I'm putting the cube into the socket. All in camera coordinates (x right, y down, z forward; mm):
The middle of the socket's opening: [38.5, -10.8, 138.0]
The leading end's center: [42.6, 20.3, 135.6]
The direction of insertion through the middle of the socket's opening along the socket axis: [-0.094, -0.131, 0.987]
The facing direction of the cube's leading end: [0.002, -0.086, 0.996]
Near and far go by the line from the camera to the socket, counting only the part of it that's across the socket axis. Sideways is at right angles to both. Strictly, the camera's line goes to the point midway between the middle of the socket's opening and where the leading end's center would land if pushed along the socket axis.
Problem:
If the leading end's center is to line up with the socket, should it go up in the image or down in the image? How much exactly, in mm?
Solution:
Up, 26.7 mm
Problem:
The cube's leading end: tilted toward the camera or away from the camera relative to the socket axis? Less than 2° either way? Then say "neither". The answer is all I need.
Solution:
Away
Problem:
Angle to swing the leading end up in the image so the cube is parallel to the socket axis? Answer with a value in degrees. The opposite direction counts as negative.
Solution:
0
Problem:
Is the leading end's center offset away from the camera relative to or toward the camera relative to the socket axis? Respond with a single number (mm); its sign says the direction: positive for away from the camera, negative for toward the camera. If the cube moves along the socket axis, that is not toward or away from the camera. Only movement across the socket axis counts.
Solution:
+15.2
